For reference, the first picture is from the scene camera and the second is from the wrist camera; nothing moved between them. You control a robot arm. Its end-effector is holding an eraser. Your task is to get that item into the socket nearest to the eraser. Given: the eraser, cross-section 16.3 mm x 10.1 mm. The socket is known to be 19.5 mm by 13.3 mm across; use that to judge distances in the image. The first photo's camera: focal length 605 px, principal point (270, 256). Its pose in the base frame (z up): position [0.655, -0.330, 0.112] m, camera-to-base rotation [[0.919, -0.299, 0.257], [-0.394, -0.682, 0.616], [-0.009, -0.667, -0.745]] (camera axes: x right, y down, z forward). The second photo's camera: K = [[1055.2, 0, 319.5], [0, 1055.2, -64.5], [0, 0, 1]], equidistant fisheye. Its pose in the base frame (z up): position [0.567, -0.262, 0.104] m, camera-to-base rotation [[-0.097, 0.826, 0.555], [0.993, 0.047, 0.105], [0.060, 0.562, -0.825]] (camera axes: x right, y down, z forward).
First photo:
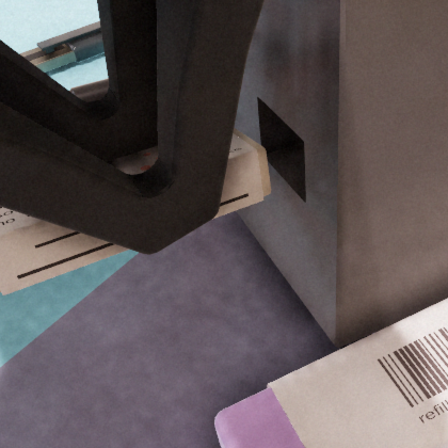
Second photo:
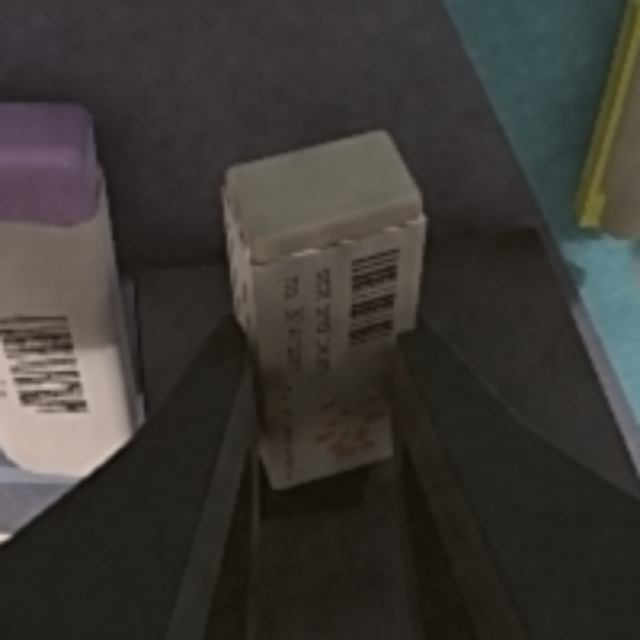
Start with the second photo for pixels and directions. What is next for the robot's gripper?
Tilt the eraser's back end 3° right, pivoting on its leading end. Twist it 8° clockwise, as seen from its back end. Then push it straight in.

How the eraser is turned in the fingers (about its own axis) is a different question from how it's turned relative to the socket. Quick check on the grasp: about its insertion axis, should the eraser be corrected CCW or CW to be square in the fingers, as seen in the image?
CW

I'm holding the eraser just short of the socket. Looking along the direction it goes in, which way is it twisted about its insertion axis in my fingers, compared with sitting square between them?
Counterclockwise

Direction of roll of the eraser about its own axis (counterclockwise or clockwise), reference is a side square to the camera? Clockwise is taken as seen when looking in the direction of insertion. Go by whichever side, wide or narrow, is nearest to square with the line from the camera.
Counterclockwise

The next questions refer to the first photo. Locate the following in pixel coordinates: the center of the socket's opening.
(281, 148)

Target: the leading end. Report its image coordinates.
(250, 157)

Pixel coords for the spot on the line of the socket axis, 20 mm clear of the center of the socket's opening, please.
(181, 179)

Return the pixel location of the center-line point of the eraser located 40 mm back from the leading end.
(35, 229)

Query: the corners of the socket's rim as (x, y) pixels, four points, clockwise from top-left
(256, 95), (304, 141), (306, 204), (261, 154)

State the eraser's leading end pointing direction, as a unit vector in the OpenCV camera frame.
[0.87, -0.35, 0.34]

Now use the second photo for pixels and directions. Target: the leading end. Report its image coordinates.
(323, 444)

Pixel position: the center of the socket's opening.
(318, 467)

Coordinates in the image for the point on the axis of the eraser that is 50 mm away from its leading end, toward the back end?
(322, 188)

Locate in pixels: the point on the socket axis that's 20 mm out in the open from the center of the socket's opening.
(327, 389)

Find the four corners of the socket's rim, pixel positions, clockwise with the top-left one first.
(235, 432), (381, 414), (403, 500), (250, 522)

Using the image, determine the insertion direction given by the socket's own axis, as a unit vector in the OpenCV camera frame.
[-0.05, 0.83, 0.56]

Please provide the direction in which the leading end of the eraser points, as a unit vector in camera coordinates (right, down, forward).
[0.00, 0.81, 0.58]

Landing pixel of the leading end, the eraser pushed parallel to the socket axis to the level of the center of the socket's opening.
(321, 466)

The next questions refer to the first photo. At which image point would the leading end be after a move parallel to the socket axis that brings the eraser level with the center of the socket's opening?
(280, 148)

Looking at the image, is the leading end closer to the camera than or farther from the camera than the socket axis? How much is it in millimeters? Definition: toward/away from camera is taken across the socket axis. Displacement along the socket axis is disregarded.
0 mm
